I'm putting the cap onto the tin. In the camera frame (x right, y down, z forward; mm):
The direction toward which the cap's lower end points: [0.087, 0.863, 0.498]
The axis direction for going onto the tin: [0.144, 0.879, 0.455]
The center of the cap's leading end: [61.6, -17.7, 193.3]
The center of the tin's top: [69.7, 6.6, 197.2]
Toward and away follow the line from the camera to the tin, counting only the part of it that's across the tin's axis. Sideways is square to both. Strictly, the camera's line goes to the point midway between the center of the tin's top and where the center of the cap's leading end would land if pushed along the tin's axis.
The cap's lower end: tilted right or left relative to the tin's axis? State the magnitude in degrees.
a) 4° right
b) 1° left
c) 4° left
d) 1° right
c

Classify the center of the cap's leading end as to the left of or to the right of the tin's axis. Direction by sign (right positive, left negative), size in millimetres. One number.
-7

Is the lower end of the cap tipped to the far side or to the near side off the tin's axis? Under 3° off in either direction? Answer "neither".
neither

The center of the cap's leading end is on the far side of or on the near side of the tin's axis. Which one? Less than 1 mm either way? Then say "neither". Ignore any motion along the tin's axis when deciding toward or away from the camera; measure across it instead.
far side
